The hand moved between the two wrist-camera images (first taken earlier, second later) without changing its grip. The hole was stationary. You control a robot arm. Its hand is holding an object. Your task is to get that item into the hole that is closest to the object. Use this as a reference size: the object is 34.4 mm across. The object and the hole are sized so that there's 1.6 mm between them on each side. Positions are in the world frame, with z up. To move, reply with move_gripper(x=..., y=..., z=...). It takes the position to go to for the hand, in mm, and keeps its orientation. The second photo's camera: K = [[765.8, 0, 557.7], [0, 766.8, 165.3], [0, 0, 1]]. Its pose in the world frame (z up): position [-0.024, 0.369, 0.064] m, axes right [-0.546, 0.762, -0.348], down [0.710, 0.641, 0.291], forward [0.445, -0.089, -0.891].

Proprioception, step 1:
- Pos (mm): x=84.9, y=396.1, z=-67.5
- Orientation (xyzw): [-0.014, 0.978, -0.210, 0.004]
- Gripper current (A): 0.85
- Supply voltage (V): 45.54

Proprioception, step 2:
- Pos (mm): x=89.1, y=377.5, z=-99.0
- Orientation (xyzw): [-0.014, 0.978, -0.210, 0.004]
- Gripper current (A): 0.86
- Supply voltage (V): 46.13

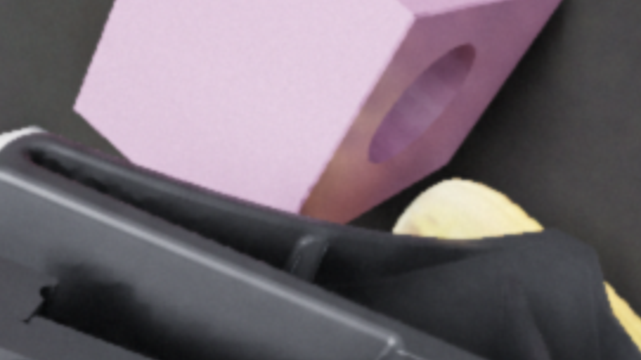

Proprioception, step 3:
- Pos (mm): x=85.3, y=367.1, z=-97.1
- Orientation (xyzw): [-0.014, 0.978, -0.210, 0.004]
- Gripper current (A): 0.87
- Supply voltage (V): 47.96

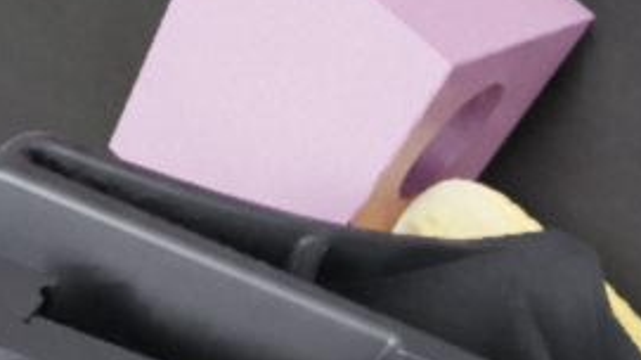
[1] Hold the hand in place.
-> move_gripper(x=85.3, y=367.1, z=-97.1)
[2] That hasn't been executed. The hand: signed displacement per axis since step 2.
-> x=-3.8, y=-10.4, z=1.9
